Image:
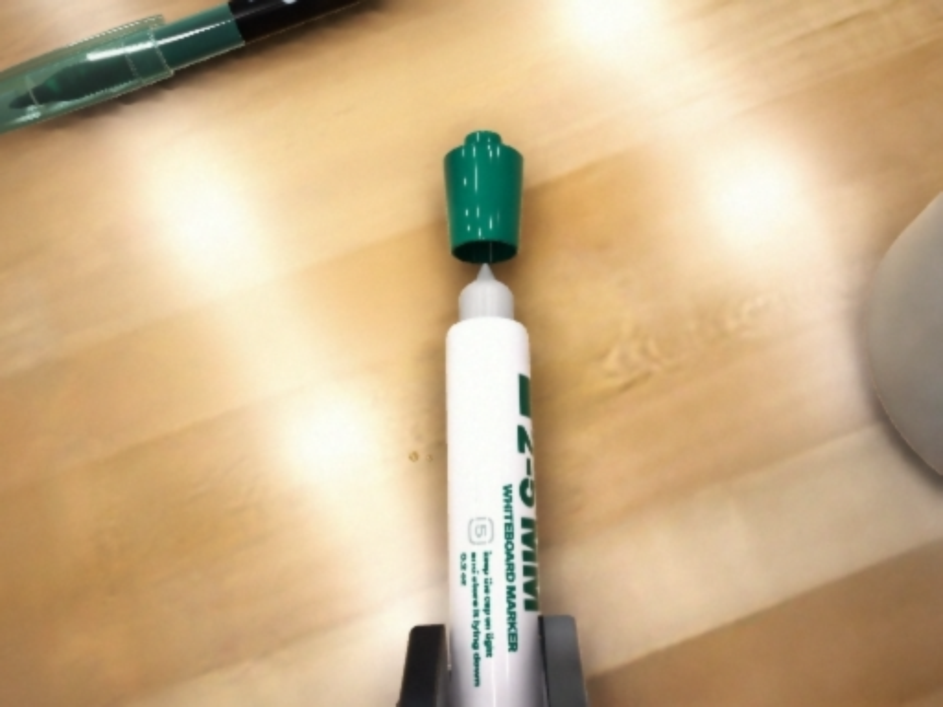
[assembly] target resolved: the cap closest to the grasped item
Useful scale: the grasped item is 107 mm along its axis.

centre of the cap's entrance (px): (484, 252)

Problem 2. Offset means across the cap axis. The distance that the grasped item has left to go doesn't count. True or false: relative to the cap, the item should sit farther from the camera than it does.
False

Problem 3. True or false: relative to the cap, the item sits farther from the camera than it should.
True
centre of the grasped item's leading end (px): (485, 264)
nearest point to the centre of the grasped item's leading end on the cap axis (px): (484, 261)

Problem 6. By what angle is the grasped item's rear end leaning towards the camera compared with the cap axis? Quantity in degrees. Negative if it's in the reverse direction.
2.7

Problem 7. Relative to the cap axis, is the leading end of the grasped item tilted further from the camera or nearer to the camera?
further
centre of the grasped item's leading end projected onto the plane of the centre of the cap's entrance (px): (485, 255)
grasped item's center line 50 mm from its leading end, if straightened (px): (488, 493)
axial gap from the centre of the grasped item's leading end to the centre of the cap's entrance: 2 mm
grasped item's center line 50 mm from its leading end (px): (491, 491)

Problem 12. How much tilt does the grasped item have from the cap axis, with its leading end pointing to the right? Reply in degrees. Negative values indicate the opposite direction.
-0.7
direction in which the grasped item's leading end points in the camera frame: [-0.02, -0.95, 0.31]
